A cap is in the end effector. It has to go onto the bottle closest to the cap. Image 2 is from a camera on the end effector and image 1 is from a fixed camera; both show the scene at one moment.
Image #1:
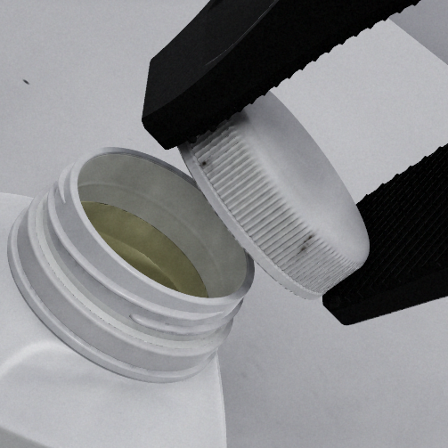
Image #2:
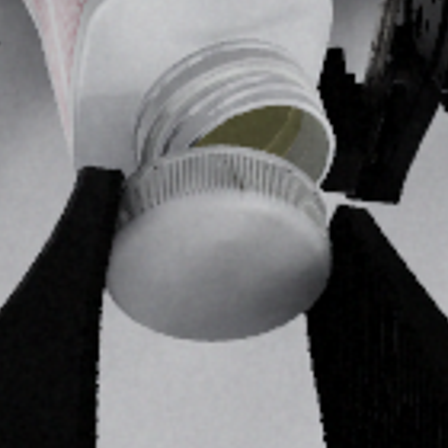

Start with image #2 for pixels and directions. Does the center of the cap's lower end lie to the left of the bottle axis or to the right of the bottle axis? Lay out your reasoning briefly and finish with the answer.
Leading end at (216, 224), bottle at (254, 173)
Gap along the axis ≈ 8.6 mm
Pushed straight on, it lands at (201, 191)
Its miss has a component of 55.5 px left
Scale that way ≈ 5.27 px/mm
Offset = 55.5 / 5.27 = 10.5 mm
So: left
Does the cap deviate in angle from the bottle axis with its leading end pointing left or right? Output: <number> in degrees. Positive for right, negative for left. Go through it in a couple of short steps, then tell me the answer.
Leading end at (216, 224)
10 mm back along its center line: (217, 271)
If it were straight, that would be at (236, 266)
The difference has a component of 19.3 px left
At about 5.99 px/mm, that's 19.3 / 5.99 = 3.2 mm
Its rear end leans asin(3.2 / 10) = 19° that way, so its leading end points right
So: +19
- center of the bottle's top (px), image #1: (165, 222)
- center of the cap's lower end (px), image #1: (247, 201)
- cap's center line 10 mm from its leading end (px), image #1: (294, 165)
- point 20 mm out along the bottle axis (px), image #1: (231, 135)
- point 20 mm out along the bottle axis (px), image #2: (298, 251)
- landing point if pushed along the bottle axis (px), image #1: (219, 236)
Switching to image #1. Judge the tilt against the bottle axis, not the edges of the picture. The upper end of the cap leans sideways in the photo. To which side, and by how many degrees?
Right, 15°
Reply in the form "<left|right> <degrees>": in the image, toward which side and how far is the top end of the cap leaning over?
right 15
